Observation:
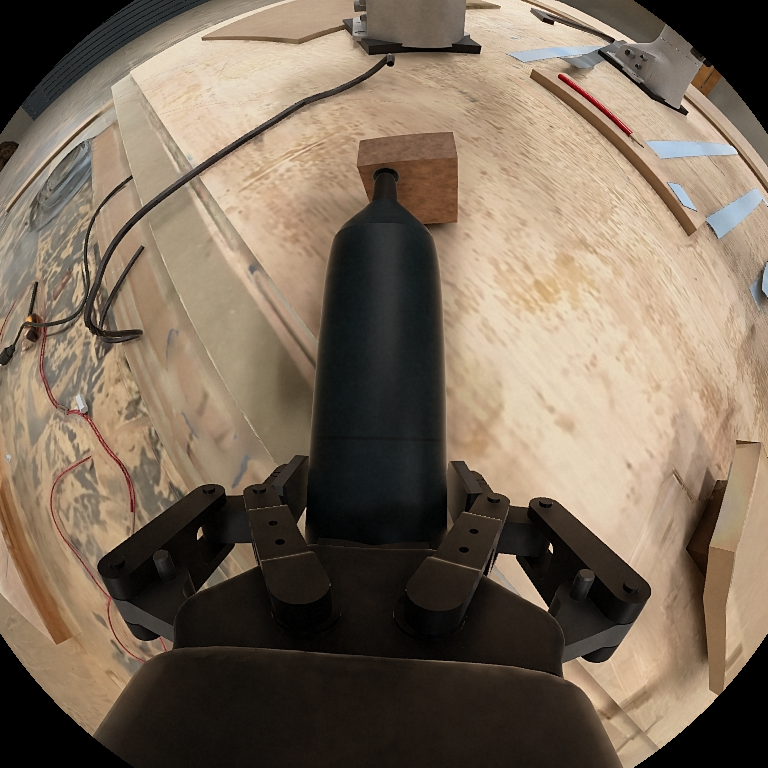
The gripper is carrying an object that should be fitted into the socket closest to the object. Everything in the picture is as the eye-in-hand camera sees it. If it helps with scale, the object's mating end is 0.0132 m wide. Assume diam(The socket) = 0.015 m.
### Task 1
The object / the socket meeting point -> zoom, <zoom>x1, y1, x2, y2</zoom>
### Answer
<zoom>330, 140, 450, 260</zoom>
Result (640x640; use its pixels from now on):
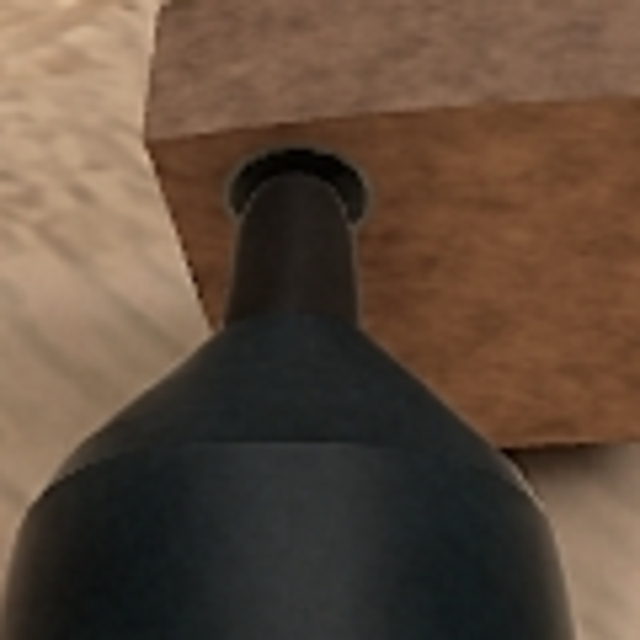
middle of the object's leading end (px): (295, 207)
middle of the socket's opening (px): (298, 197)
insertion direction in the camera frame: [0.03, -0.98, 0.17]
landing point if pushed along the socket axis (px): (296, 186)
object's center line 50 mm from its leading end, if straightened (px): (283, 568)
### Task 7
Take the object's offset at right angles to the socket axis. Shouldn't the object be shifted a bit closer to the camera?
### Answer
No
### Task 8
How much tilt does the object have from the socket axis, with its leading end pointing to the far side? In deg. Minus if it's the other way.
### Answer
4
